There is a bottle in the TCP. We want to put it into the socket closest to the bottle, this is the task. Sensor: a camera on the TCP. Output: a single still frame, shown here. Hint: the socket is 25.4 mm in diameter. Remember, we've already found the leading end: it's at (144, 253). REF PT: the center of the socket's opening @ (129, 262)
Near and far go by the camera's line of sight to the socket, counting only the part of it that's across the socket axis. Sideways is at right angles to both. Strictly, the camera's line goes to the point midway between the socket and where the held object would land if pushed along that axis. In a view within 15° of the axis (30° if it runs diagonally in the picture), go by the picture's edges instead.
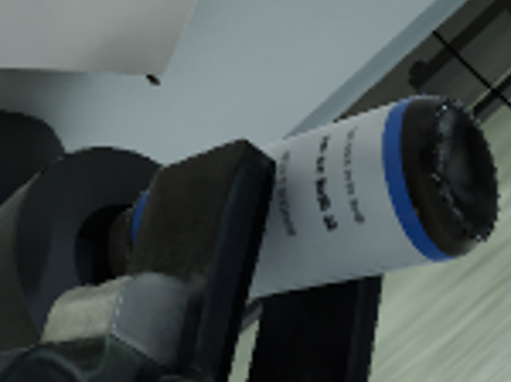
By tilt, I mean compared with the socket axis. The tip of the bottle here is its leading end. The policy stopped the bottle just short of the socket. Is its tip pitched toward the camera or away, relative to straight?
Its tip is pitched toward the camera.

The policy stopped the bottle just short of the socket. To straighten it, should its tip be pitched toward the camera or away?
Its tip should be pitched away from the camera.

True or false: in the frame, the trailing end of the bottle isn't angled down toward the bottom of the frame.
False

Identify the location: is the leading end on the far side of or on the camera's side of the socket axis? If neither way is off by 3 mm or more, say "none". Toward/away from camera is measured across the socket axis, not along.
none

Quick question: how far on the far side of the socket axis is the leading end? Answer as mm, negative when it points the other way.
-1.9
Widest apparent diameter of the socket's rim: 124 px
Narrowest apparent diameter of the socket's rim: 101 px
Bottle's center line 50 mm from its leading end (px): (355, 198)
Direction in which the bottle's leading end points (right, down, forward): [-0.66, 0.17, 0.73]
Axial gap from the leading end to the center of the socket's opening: 8.5 mm
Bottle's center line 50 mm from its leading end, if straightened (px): (319, 159)
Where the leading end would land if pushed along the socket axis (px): (122, 265)
